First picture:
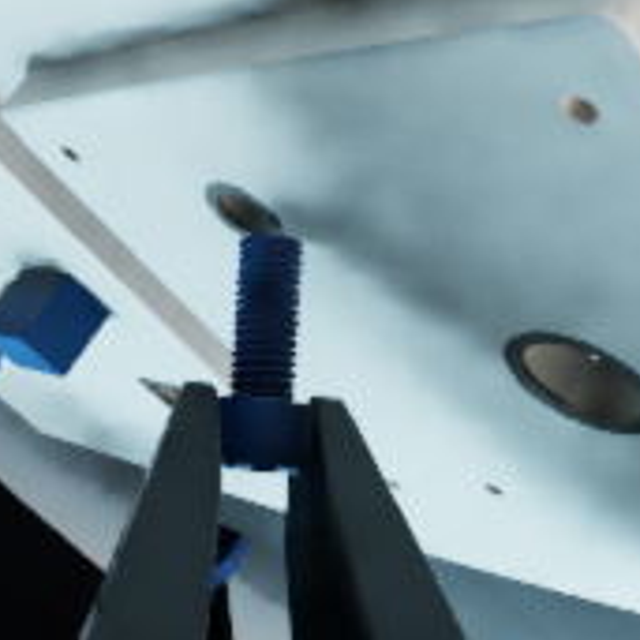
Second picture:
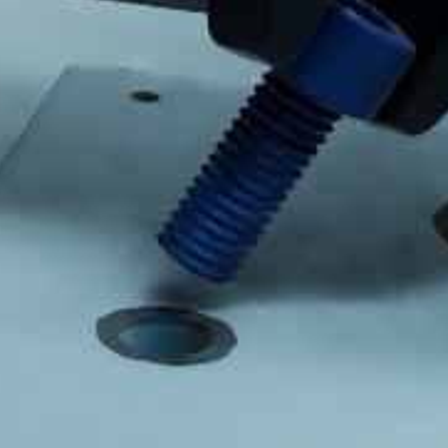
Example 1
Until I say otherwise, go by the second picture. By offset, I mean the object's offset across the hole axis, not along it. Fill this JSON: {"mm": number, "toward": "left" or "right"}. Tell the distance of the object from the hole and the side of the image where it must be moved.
{"mm": 1.9, "toward": "left"}
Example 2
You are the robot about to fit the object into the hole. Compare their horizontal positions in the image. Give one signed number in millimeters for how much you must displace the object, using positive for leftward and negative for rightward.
+1.9 mm
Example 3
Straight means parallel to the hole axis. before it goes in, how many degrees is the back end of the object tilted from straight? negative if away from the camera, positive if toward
-6°
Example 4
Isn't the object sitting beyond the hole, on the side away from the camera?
Yes
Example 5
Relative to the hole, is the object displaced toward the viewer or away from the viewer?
Away from the viewer
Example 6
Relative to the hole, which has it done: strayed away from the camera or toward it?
away
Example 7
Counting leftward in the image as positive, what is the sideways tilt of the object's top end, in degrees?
-29°
